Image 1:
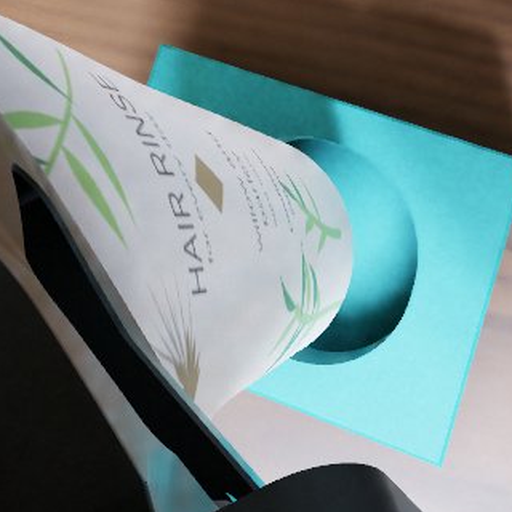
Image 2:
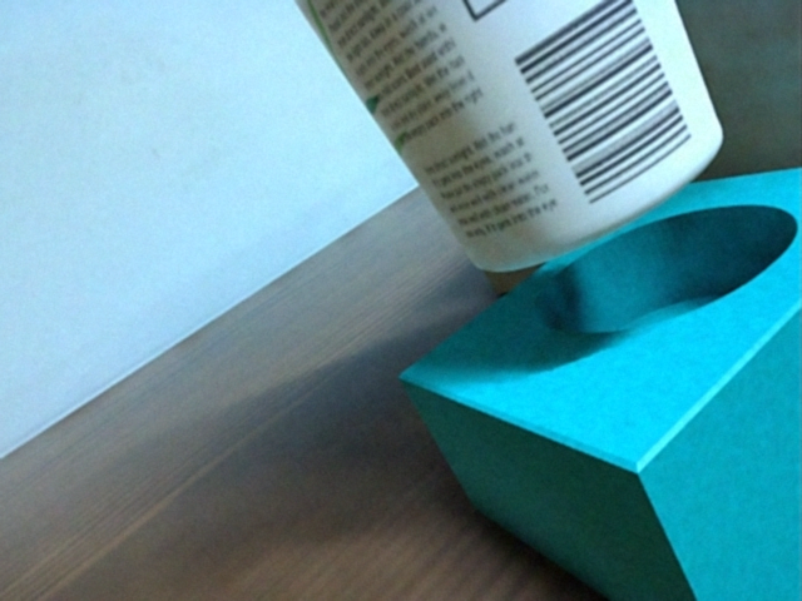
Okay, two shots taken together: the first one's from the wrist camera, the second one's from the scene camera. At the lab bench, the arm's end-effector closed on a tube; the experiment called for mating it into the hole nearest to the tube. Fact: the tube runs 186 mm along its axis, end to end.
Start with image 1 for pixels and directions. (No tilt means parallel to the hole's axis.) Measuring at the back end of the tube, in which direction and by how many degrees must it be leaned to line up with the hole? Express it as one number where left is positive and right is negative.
-2°

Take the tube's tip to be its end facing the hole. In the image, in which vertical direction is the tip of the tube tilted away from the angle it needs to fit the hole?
Down

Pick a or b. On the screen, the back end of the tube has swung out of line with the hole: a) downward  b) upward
b

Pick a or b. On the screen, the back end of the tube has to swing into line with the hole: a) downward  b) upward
a

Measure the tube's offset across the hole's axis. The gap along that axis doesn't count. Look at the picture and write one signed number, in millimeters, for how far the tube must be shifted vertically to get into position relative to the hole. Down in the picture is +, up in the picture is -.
+1 mm

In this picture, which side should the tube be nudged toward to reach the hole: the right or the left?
It should be nudged toward the right.

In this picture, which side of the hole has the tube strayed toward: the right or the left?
It has strayed toward the left.

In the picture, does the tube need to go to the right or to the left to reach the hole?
It needs to go to the right.
